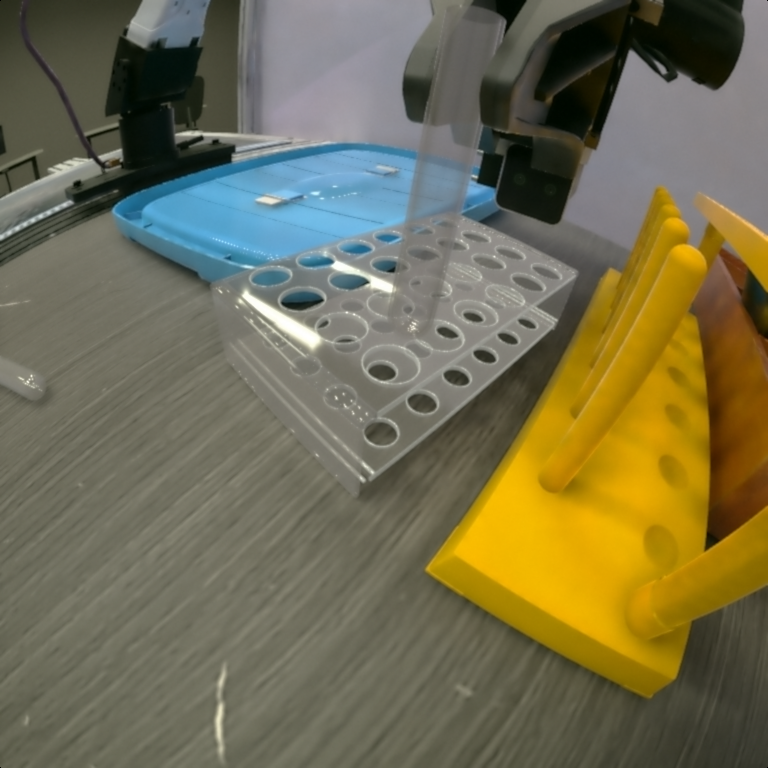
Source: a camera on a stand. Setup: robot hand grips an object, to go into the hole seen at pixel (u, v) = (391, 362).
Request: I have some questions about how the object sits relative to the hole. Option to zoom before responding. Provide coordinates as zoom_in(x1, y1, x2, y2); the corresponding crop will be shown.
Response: zoom_in(260, 160, 520, 420)
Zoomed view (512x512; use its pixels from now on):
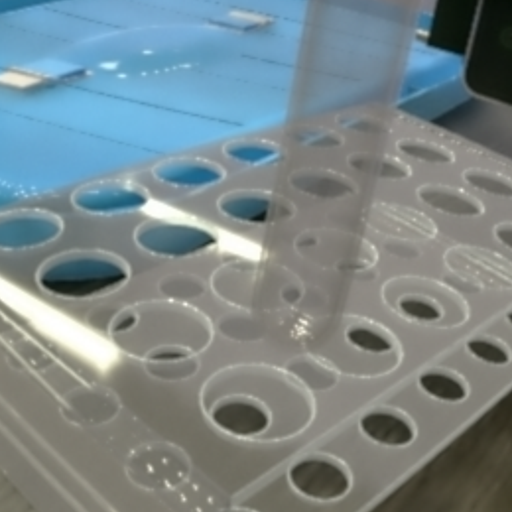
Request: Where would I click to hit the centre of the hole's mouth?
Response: (258, 399)
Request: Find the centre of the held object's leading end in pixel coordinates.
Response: (288, 345)
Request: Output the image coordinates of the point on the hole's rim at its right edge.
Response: (313, 408)
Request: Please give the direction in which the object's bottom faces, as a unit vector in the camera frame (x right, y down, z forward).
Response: [-0.15, 0.76, 0.63]
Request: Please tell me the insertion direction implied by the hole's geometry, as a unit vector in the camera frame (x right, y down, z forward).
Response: [-0.10, 0.71, 0.70]
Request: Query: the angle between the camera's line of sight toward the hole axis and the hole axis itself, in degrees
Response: 49°
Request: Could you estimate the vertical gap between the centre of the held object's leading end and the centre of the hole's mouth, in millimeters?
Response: 2.2 mm
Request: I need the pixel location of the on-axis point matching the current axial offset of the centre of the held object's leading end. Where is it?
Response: (260, 385)
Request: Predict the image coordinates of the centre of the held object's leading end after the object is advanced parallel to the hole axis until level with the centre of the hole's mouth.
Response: (286, 359)
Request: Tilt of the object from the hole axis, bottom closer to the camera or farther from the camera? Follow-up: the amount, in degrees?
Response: closer, 5°
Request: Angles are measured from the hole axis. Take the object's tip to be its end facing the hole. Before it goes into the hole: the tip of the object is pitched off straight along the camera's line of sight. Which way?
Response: Toward the lens
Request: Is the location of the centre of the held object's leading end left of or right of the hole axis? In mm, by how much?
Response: right, 2.7 mm
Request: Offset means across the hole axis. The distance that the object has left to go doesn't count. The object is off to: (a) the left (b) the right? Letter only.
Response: b
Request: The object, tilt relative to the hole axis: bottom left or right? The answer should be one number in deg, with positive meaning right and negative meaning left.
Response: -3
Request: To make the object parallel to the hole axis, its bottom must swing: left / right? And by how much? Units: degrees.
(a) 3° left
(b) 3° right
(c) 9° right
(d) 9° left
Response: b
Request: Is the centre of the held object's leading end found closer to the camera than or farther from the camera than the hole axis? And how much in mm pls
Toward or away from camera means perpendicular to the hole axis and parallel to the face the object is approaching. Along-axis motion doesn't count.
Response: farther, 8.9 mm
